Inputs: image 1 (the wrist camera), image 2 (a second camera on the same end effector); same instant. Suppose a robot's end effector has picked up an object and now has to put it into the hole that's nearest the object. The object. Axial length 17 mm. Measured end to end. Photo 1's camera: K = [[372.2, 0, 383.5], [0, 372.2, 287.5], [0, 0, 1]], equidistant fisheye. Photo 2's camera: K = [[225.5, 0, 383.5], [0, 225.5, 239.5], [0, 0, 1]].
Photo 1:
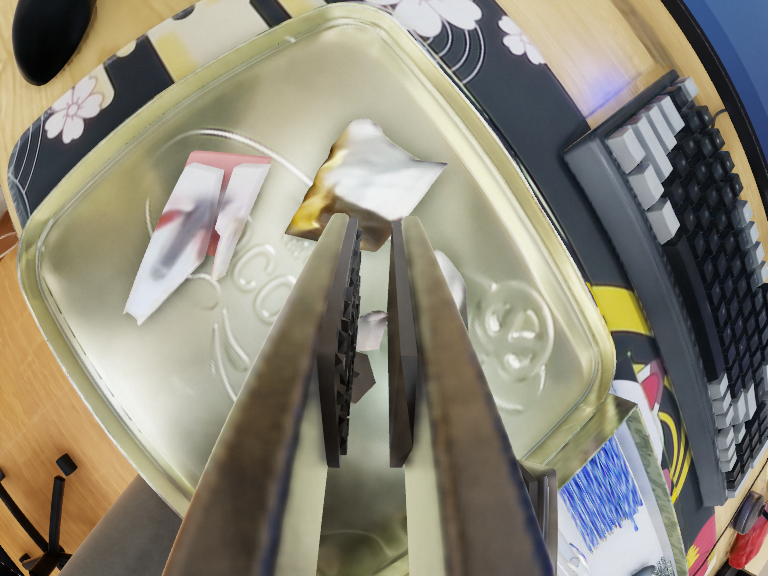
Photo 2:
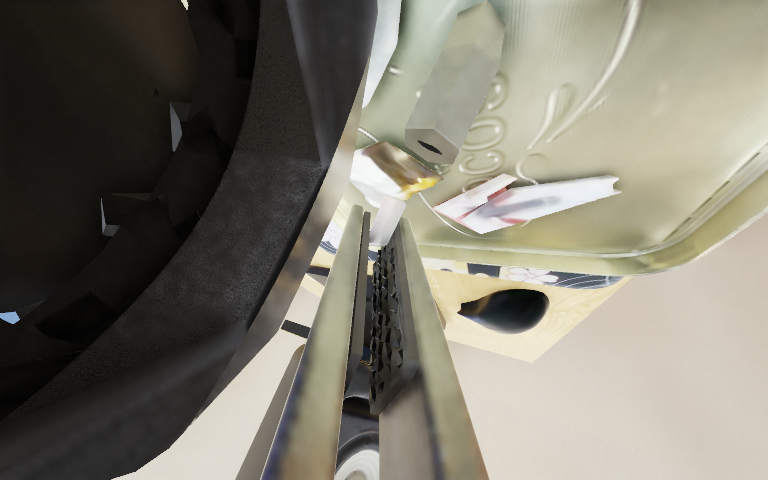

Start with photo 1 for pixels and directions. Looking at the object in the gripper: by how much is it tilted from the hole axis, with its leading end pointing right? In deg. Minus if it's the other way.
3
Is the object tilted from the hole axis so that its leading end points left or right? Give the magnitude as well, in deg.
right, 3°
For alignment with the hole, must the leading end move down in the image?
yes
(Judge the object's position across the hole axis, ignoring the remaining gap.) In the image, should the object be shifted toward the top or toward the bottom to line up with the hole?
Toward the bottom
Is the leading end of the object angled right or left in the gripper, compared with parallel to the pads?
left
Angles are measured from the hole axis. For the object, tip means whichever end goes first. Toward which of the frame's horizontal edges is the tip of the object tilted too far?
Toward the bottom edge
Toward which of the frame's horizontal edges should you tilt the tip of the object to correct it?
Toward the top edge
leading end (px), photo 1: [364, 349]
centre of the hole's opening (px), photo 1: [347, 374]
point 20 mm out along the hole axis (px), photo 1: [359, 358]
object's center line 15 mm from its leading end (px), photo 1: [374, 317]
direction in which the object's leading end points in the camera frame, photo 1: [-0.18, 0.63, 0.76]
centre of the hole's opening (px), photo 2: [430, 147]
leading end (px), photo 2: [396, 197]
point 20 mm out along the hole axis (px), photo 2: [400, 209]
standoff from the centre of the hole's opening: 16.5 mm
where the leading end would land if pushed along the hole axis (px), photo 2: [420, 148]
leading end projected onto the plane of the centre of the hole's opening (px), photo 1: [353, 363]
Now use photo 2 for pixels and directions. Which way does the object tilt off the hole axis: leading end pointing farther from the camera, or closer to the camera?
closer
